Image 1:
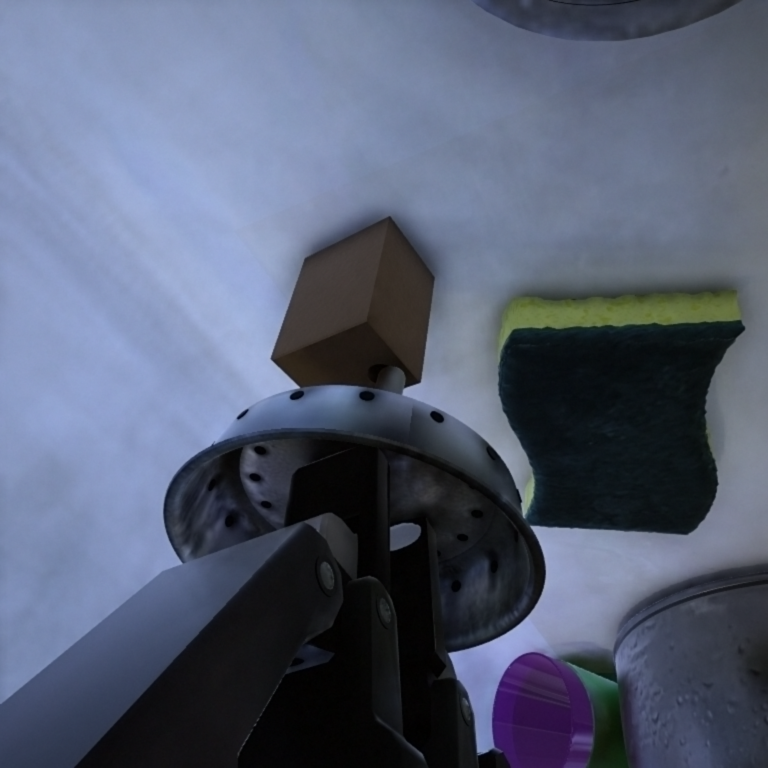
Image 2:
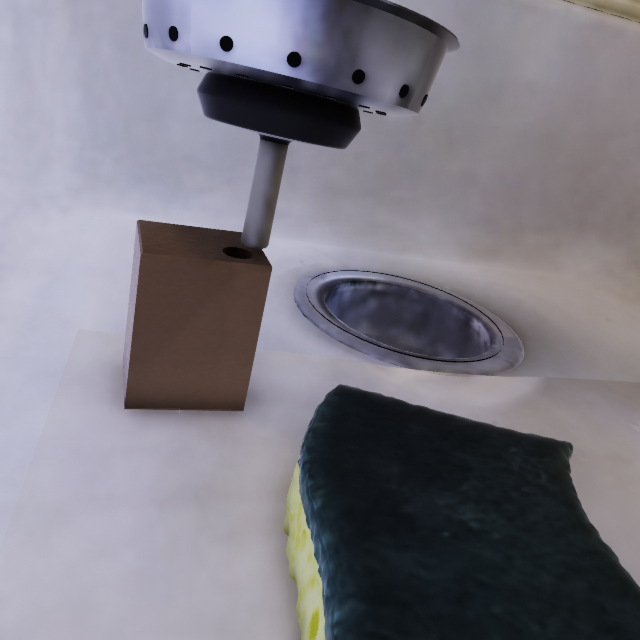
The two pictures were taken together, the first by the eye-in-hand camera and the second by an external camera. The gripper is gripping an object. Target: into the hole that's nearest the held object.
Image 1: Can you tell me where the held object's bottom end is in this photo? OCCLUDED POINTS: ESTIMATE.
(392, 374)
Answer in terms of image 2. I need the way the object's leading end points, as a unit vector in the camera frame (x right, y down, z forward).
[-0.22, 0.93, 0.30]
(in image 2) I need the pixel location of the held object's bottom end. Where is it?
(253, 246)
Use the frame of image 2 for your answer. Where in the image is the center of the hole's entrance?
(238, 252)
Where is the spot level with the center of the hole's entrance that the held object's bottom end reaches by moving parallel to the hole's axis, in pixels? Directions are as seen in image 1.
(393, 369)
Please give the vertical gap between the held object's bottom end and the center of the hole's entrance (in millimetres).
2 mm
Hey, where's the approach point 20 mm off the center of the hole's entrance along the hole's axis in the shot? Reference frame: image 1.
(372, 429)
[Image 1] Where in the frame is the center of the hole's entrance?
(382, 374)
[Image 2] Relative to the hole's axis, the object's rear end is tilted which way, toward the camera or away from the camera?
away
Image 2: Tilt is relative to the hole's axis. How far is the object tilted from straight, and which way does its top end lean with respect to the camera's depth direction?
6 degrees, top end away from the camera
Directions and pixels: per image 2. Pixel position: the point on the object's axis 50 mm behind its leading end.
(290, 58)
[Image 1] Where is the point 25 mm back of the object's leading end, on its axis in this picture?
(377, 439)
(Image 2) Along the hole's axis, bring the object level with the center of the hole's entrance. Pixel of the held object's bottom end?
(252, 253)
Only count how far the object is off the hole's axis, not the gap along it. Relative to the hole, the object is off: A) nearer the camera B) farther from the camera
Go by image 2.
B
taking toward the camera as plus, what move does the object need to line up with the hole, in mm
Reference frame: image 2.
+2 mm
